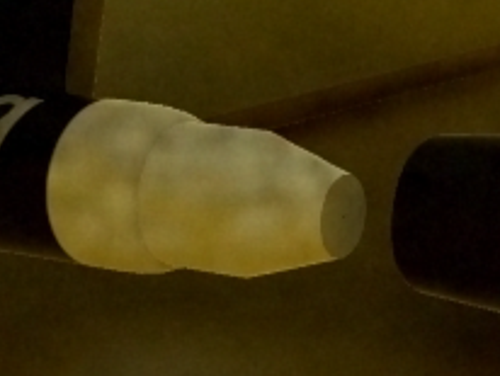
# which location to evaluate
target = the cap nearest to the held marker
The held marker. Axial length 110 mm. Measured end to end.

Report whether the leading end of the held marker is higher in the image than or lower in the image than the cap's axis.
Lower
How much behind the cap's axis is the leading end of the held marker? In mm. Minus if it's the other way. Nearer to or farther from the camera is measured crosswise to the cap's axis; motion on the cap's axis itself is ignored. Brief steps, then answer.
Leading end at (343, 216), cap at (430, 212)
Gap along the axis ≈ 6.2 mm
Pushed straight in, it lands at (401, 223)
Its miss has a component of 27.8 px toward the viewer
Scale that way ≈ 4.82 px/mm
Offset = 27.8 / 4.82 = 5.8 mm
Final answer: -5.8
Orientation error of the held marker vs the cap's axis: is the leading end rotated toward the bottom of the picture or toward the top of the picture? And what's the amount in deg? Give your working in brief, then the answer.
Leading end at (343, 216)
30 mm back along its center line: (95, 181)
If it were straight, that would be at (89, 183)
The difference has a component of 3.4 px toward the top of the picture
At about 9.77 px/mm, that's 3.4 / 9.77 = 0.3 mm
Its back end leans asin(0.3 / 30) = 1° that way, so its leading end points toward the bottom of the picture
Final answer: 1° down
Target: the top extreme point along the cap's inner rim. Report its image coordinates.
(440, 137)
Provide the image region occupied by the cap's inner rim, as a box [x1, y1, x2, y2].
[394, 137, 464, 288]
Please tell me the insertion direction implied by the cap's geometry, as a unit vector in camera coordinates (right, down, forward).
[0.91, 0.09, -0.41]
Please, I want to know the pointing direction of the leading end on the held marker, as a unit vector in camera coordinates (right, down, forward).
[0.89, 0.10, -0.43]
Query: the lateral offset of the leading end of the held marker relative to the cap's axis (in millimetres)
5.9
